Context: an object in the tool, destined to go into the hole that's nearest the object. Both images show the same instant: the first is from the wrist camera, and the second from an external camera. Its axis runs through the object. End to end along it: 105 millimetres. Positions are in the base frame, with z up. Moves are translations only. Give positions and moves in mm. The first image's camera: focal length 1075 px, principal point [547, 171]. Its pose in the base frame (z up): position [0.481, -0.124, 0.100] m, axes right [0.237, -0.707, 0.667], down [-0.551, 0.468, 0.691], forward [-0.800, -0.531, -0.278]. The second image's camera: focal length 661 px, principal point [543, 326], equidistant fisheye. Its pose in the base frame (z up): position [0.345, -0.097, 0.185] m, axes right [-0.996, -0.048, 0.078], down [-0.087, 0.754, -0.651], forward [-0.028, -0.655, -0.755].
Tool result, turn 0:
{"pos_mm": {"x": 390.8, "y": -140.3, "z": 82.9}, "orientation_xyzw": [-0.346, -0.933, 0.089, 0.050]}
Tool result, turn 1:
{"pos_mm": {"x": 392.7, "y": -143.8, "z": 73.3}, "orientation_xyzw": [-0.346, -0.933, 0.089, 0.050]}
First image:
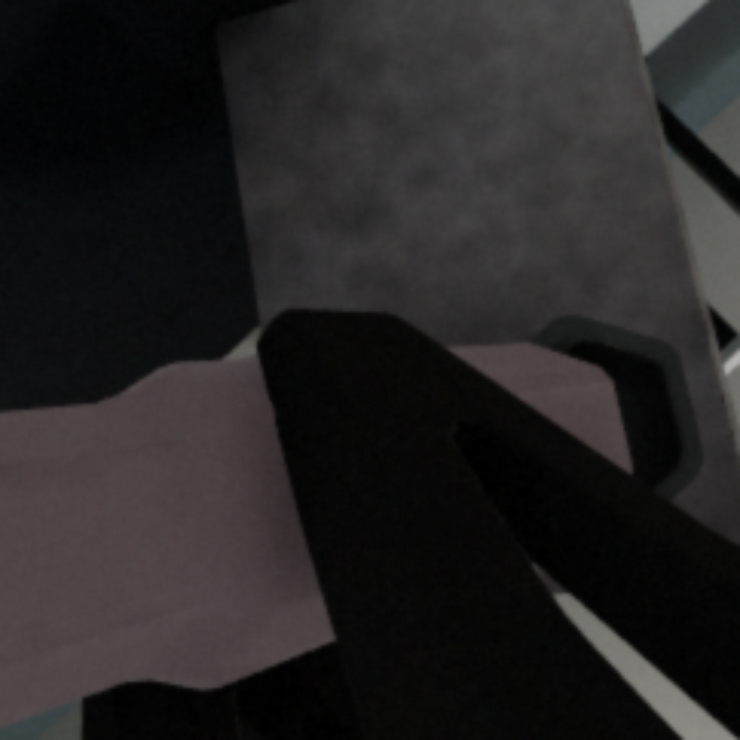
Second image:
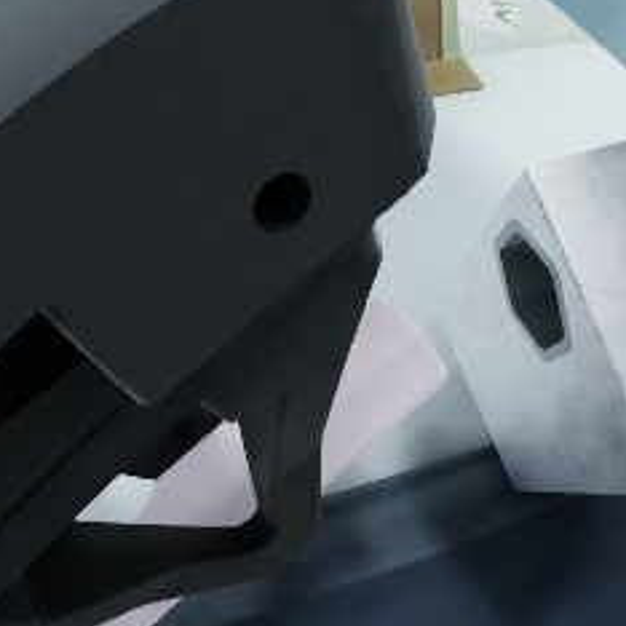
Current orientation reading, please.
[-0.346, -0.933, 0.089, 0.050]
